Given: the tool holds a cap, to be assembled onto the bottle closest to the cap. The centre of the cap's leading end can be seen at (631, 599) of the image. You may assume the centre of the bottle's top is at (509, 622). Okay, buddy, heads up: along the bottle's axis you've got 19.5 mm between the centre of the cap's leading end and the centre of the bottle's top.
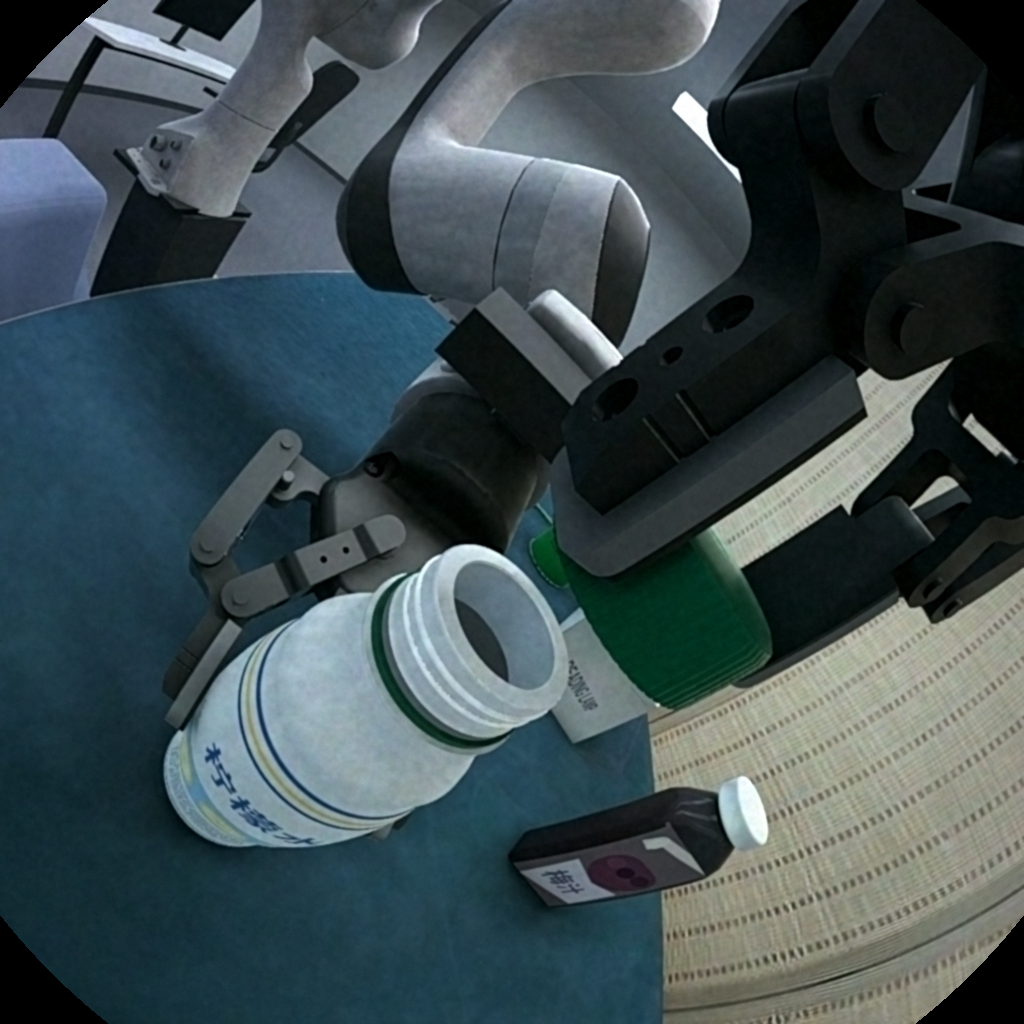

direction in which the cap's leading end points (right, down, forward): [-0.72, 0.56, 0.40]
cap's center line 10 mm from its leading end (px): (679, 568)
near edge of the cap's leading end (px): (593, 632)
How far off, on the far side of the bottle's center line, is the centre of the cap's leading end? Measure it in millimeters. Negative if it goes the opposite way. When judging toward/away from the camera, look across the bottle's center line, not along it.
6.0
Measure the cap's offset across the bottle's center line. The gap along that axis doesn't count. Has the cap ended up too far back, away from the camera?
Yes
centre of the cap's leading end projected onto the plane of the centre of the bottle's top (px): (546, 650)
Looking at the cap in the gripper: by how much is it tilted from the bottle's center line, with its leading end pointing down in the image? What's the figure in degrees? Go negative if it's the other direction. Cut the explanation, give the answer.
0
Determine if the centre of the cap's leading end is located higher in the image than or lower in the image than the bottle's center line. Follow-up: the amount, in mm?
7.9 mm lower
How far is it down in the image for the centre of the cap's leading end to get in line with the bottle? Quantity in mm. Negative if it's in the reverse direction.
-7.9
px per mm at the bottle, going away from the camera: 3.0
